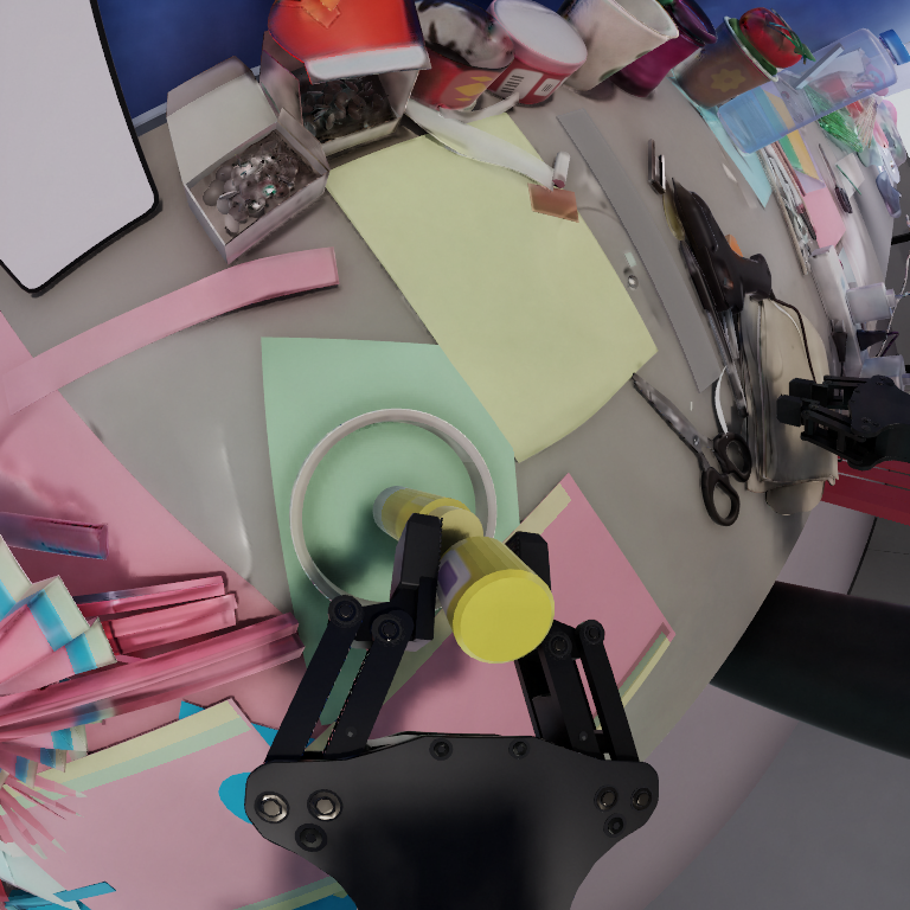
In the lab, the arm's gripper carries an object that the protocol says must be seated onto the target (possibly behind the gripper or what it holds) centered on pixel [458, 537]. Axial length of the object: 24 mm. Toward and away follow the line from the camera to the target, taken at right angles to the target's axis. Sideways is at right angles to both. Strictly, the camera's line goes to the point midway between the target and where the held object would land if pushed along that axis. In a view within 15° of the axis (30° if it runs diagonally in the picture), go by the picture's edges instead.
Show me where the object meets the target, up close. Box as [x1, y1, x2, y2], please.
[360, 460, 610, 710]
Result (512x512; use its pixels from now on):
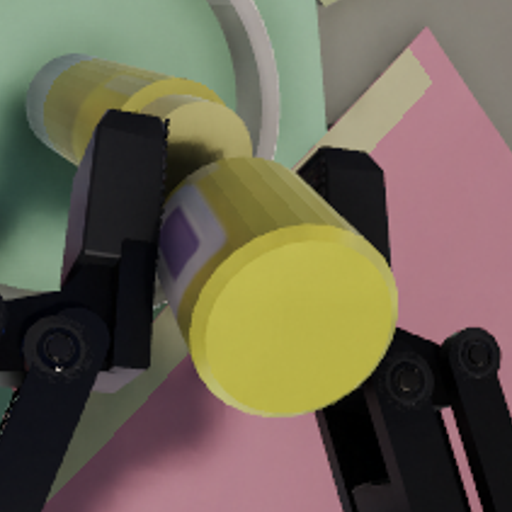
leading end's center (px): [238, 240]
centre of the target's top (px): [200, 158]
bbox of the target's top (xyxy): [146, 101, 252, 214]
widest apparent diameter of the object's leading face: 177 px
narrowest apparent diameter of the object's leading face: 157 px
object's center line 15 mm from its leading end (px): [274, 292]
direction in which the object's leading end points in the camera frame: [-0.20, -0.10, 0.97]
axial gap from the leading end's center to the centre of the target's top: 22.2 mm
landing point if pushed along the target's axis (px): [168, 200]
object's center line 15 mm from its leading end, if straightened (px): [302, 276]

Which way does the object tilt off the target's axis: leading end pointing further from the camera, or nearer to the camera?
further

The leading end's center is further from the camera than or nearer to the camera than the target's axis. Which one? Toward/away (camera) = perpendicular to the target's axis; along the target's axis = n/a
nearer

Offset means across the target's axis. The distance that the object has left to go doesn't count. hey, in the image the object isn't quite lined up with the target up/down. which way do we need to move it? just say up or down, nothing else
up

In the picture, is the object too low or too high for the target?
It's too low in the picture.
